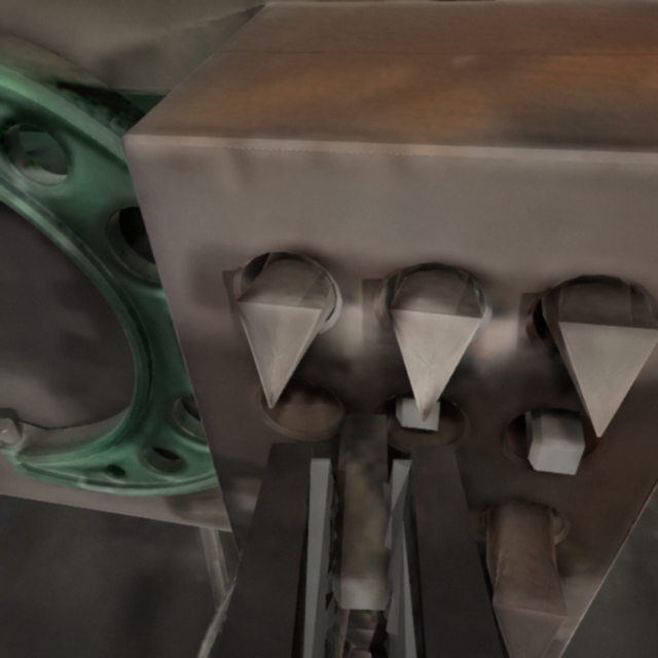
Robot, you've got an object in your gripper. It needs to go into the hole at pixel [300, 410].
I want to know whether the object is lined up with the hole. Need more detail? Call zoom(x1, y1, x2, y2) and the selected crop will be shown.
zoom(140, 258, 540, 658)
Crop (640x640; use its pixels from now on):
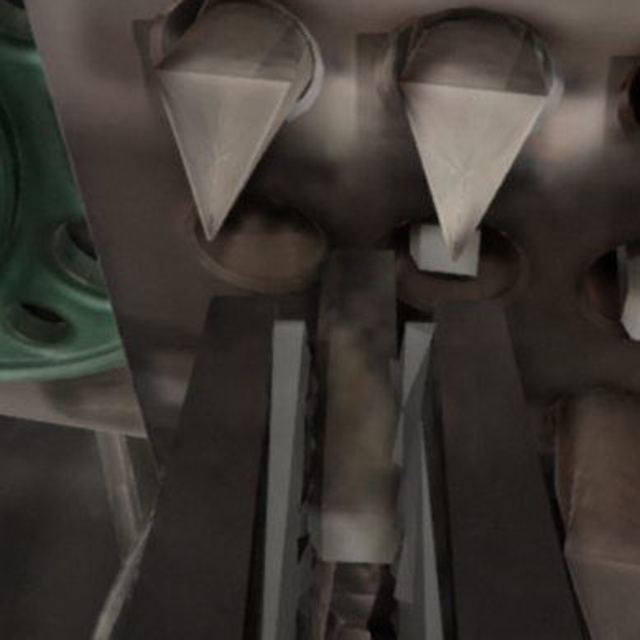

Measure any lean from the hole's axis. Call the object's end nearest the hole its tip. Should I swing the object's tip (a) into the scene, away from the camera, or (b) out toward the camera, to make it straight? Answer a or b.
b

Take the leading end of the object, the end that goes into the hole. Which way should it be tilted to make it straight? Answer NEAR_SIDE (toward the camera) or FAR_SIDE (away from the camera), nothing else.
NEAR_SIDE

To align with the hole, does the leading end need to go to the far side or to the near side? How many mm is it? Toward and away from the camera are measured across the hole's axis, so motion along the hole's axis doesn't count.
2 mm to the far side

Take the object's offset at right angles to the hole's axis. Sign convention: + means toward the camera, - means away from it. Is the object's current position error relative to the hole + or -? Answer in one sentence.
The error is +.

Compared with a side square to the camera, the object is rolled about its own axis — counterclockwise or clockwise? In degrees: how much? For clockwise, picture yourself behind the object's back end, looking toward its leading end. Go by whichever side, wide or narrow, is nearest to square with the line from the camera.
0°

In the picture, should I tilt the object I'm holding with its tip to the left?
No

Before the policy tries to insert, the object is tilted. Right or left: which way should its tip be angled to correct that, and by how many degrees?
Right, 7 degrees

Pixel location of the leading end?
[357, 276]

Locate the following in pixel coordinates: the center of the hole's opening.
[256, 244]

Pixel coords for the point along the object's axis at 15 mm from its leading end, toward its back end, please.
[355, 424]

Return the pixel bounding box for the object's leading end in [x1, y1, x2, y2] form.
[321, 249, 394, 302]

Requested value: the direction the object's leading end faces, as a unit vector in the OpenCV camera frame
[0.06, -0.57, 0.82]

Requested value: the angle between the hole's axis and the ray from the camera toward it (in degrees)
51

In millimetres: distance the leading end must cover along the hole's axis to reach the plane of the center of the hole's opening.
2 mm

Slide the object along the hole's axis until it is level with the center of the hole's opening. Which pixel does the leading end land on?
[361, 256]

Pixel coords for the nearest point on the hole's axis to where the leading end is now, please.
[250, 263]
